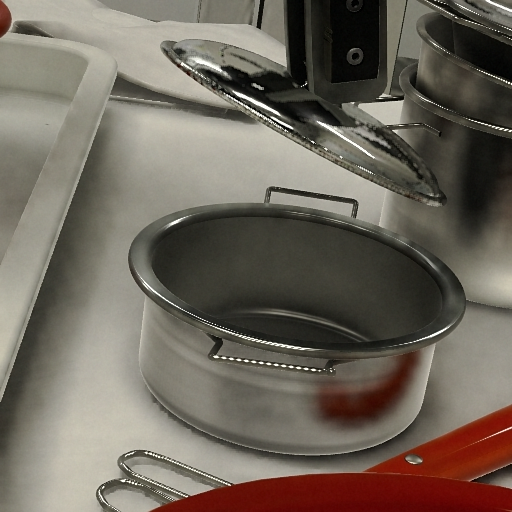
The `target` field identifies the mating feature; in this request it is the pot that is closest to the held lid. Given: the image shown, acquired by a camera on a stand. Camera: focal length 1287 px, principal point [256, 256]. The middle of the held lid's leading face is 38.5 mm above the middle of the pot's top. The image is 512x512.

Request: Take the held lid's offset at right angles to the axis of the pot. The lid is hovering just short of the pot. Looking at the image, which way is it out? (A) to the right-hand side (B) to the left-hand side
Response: B

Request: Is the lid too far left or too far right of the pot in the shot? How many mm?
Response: Left, 6 mm

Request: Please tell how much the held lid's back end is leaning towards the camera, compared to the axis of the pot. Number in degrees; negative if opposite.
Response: -12

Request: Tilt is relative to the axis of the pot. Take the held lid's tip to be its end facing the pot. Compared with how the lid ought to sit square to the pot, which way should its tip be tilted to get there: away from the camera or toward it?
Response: Away from the camera

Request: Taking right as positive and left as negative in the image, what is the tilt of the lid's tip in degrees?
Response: -20°

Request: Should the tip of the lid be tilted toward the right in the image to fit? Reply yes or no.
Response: yes

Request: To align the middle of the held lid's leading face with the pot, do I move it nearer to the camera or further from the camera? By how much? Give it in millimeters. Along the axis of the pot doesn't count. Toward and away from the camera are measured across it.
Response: Nearer, 14 mm

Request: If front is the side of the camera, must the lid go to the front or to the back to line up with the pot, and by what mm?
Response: To the front, 14 mm.
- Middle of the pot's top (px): [298, 267]
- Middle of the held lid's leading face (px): [302, 126]
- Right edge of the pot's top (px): [467, 295]
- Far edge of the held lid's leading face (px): [297, 105]
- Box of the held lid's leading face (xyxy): [158, 47, 443, 209]
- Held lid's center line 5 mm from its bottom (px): [310, 111]
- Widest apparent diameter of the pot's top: 340 px
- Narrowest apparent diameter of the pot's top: 141 px
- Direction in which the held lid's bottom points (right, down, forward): [-0.48, 0.85, 0.21]
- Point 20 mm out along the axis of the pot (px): [308, 205]
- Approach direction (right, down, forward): [-0.14, 0.90, 0.41]
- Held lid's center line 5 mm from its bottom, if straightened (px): [304, 110]
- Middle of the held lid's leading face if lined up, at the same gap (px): [318, 144]
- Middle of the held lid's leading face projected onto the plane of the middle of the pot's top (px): [283, 245]
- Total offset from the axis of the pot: 15 mm
